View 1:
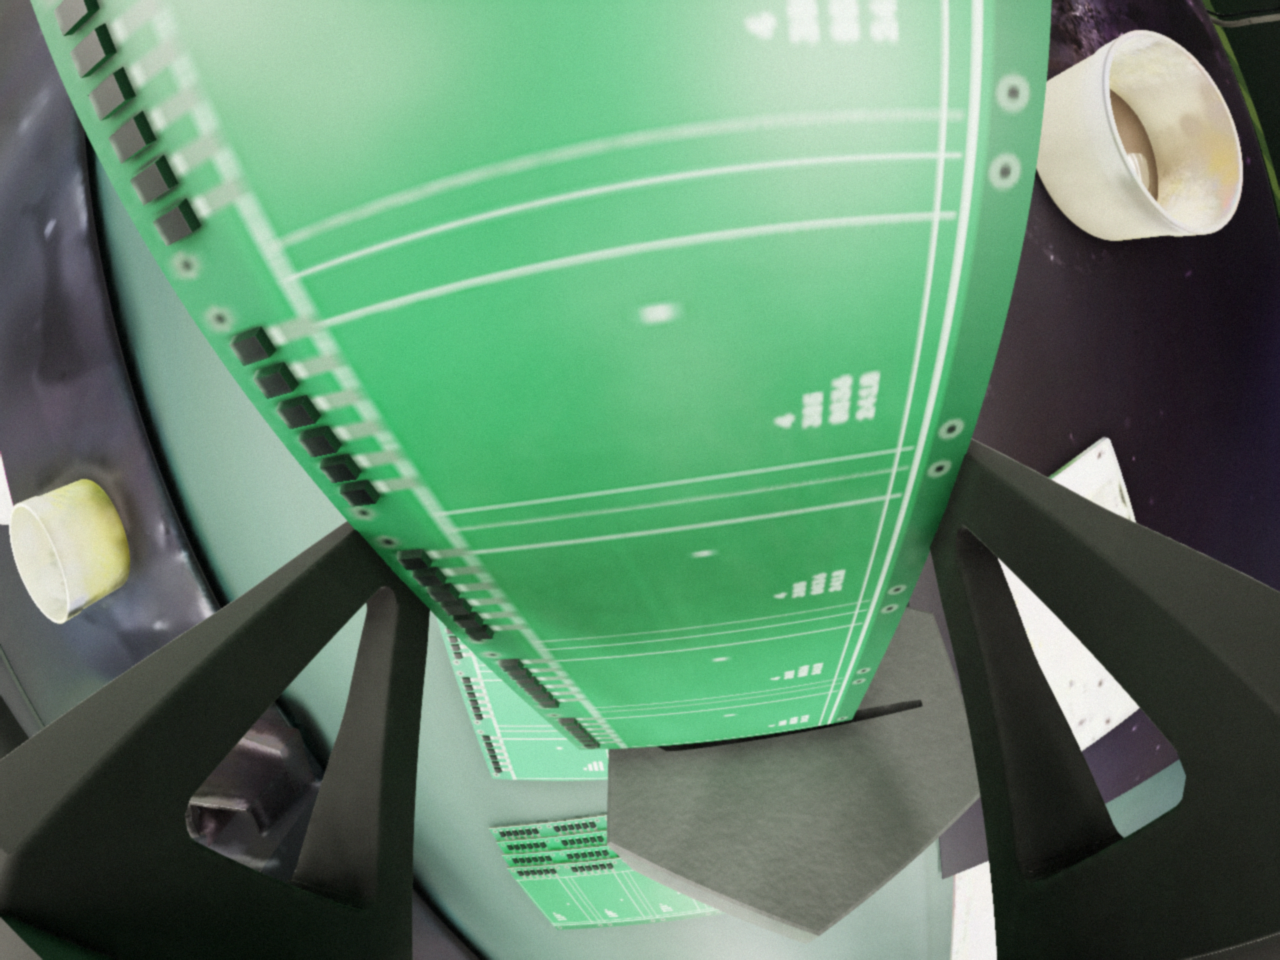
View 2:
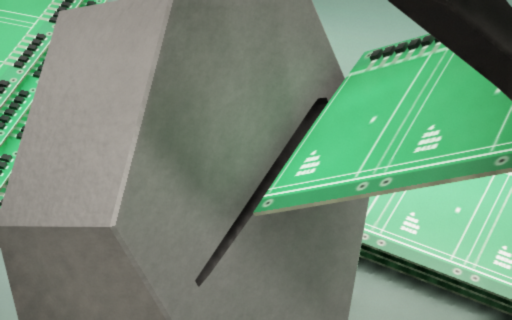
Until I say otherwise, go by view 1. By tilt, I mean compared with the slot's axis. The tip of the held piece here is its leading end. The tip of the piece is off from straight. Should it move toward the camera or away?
toward
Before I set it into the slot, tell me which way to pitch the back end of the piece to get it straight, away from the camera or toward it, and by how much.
Away from the camera by 9°
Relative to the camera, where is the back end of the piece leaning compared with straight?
Toward the camera
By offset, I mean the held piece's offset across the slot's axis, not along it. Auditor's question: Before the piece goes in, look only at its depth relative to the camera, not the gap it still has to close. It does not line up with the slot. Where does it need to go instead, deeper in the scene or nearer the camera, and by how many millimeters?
Deeper in the scene, 5.3 mm
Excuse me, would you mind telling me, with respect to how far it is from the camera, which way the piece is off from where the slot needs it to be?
Too near the camera
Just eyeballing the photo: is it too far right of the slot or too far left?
It's too far left.
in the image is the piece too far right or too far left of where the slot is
too far left
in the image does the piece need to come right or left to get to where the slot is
right
